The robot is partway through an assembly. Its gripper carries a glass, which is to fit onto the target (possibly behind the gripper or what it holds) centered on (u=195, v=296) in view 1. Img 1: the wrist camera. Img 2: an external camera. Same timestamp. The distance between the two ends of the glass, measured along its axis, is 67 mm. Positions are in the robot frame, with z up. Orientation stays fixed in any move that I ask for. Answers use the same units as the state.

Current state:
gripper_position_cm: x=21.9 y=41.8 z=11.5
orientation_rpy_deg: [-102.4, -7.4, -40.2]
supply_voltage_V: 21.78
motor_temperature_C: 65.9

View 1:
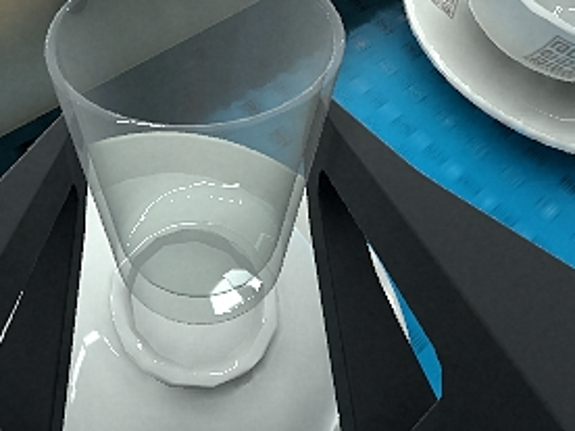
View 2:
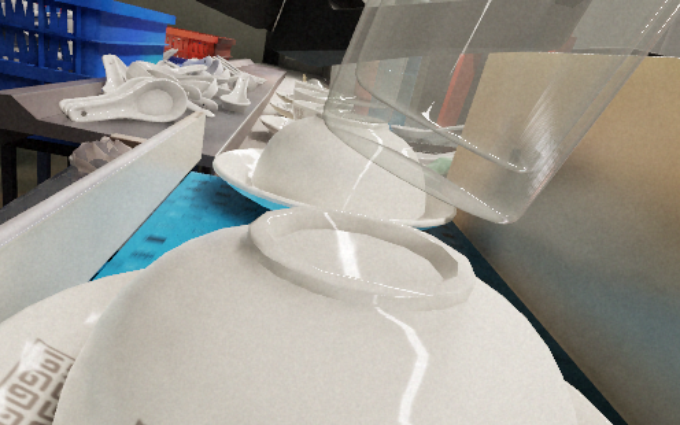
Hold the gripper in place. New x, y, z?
x=21.9 y=41.8 z=11.5
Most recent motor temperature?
65.9 C
